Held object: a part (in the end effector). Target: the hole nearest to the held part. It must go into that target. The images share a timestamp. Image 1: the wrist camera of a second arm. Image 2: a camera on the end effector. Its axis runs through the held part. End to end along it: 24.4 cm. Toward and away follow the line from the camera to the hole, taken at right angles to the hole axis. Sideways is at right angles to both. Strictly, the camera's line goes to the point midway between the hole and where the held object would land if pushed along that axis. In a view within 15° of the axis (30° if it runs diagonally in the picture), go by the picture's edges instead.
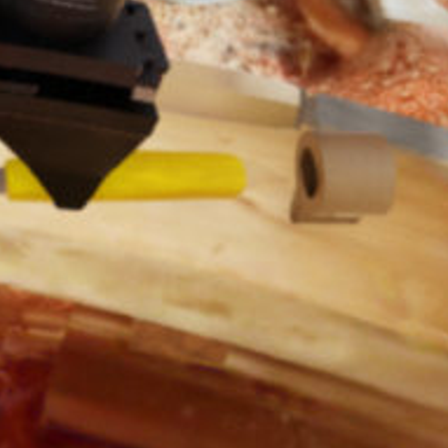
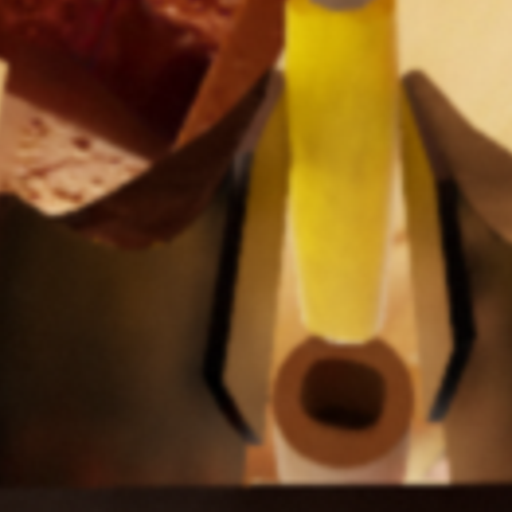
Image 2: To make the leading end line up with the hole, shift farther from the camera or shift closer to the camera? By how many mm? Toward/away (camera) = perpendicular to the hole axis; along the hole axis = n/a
2.4 mm closer

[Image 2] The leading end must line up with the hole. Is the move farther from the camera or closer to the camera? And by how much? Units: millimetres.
2.4 mm closer

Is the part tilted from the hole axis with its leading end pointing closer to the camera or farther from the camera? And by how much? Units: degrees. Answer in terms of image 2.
4 deg farther

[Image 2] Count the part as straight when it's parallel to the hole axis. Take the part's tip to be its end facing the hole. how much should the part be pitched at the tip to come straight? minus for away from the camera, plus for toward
+4°
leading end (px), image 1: (243,176)
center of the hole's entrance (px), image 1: (309,172)
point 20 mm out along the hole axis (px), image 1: (269,172)
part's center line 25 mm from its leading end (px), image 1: (192,175)
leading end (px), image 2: (343,320)
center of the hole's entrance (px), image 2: (343,392)
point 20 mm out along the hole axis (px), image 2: (343,354)
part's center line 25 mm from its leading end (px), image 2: (342,269)
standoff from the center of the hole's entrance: 32.5 mm
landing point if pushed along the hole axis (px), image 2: (342,384)
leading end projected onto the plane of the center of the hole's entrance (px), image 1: (308,176)

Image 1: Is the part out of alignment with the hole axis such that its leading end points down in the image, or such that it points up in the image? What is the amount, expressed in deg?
3 deg down

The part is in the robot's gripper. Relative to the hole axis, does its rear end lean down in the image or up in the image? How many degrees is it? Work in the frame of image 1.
3 deg up
